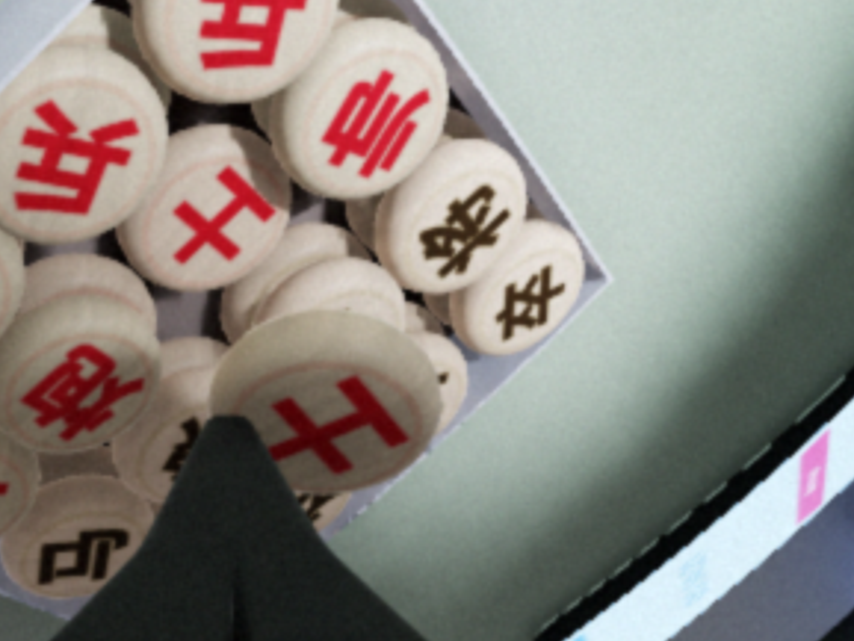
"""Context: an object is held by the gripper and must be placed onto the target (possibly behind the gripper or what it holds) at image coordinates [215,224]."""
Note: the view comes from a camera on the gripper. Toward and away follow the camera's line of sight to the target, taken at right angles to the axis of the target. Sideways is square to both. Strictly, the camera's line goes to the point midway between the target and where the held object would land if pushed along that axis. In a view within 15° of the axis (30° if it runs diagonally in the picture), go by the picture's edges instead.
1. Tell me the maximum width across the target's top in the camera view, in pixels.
173 px

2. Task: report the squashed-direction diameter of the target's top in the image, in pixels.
132 px

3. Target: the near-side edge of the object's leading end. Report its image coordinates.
(281, 307)

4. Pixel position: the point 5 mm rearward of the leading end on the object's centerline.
(324, 412)

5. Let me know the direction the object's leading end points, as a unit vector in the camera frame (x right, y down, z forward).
[0.07, -0.54, 0.84]

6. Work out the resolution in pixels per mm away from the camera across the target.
5.4

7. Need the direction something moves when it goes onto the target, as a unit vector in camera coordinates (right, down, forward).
[-0.37, -0.47, 0.80]

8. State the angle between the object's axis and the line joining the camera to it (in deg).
45°

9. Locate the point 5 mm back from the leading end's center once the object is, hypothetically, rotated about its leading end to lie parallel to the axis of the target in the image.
(344, 408)

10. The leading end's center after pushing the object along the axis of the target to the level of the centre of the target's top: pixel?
(214, 226)

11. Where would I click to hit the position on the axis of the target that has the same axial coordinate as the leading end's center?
(325, 379)
